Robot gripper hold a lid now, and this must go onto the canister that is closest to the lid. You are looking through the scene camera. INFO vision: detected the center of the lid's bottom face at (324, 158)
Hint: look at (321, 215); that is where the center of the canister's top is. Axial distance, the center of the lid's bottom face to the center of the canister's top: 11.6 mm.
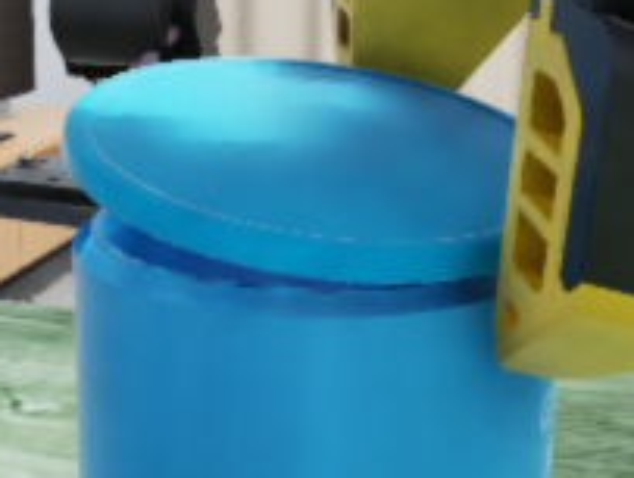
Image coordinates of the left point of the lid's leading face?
(68, 127)
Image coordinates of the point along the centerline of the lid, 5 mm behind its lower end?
(328, 134)
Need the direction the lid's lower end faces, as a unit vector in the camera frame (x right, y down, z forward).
[-0.14, 0.94, 0.32]
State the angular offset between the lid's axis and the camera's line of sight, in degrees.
68°
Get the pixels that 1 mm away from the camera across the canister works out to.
1.3
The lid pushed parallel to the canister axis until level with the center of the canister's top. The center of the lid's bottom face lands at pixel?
(323, 214)
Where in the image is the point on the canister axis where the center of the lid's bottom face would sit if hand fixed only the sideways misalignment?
(322, 158)
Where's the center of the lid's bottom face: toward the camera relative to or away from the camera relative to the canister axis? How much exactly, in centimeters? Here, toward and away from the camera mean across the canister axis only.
Unclear from this view: somewhere between 0.70 cm toward and 0.30 cm away. I'd look again from closer, or from another side.
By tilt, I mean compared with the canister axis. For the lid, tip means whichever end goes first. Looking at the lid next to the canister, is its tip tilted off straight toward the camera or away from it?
Its tip is tilted off away from the camera.
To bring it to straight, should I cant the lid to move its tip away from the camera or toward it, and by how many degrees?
Tip toward the camera, 10°
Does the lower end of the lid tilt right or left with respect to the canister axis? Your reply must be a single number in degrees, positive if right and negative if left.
-7
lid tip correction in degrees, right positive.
7
